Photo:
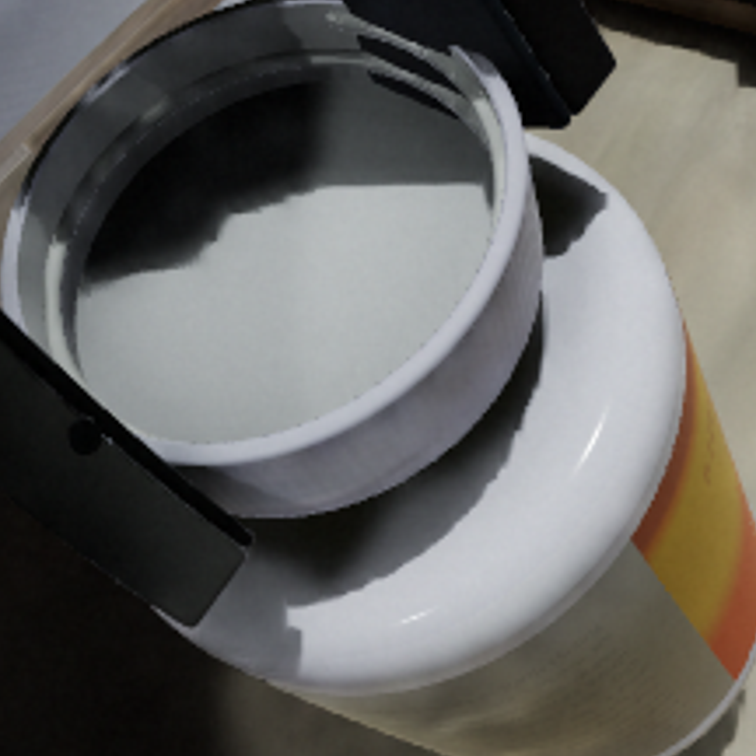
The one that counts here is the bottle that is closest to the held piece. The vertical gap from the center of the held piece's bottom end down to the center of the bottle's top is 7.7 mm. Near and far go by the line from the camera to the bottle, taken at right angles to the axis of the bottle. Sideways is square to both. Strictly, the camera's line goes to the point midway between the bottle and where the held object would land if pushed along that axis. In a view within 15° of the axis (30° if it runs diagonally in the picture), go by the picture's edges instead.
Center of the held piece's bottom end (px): (294, 276)
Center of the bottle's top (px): (336, 342)
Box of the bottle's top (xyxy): [90, 114, 644, 646]
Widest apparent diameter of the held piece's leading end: 492 px
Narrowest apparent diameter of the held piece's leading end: 406 px
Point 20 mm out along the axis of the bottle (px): (213, 187)
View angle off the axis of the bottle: 42°
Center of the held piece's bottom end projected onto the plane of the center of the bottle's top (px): (337, 329)
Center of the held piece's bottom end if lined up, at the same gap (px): (293, 289)
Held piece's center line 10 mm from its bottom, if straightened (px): (232, 194)
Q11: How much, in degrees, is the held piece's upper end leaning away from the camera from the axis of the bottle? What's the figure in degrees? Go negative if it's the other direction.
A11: -9
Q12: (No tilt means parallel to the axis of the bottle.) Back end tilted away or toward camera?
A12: toward
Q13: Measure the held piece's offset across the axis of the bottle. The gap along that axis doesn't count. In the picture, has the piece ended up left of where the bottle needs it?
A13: No
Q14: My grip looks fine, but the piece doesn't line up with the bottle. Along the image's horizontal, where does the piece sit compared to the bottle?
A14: To the right of it.
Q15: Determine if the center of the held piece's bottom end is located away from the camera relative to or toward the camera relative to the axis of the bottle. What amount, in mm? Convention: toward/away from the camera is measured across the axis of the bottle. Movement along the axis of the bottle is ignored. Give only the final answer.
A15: Away, 1.0 mm
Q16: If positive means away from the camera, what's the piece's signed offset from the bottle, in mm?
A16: +1.0 mm
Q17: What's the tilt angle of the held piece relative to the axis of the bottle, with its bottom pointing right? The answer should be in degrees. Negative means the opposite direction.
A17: -4
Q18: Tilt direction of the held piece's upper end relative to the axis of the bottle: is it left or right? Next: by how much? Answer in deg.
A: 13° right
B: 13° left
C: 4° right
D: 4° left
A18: C
